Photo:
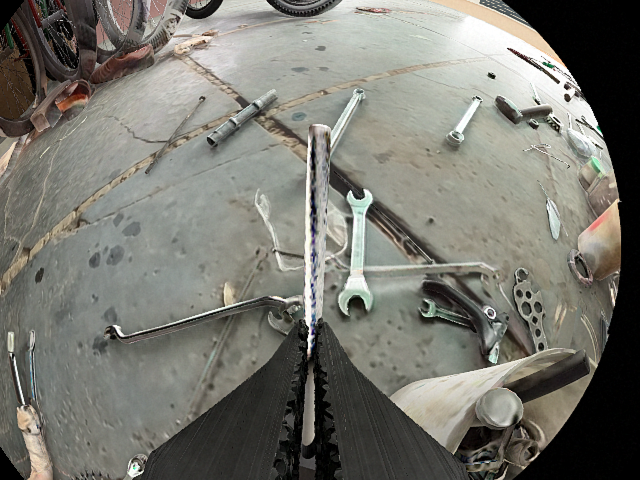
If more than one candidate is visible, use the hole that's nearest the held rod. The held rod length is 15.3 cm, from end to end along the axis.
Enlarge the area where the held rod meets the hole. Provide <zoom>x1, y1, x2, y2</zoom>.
<zoom>260, 370, 370, 480</zoom>
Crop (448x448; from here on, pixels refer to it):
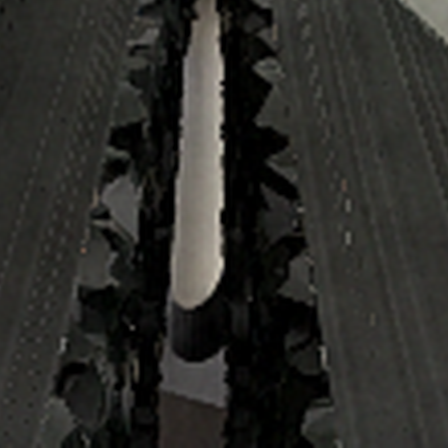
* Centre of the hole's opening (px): (202,318)
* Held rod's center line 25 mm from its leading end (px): (200,180)
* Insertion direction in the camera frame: [-0.03, 0.96, 0.29]
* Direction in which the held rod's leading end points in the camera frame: [-0.04, 0.96, 0.29]
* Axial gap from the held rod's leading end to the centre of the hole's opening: 21 mm
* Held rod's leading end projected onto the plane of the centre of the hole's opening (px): (196,335)
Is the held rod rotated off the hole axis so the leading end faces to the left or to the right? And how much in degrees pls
1 degree left
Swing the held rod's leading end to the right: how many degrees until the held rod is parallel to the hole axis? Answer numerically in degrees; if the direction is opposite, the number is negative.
1
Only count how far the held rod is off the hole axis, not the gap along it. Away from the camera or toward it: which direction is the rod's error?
Toward the camera.
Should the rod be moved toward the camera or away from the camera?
away from the camera
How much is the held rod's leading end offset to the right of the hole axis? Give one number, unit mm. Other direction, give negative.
-1
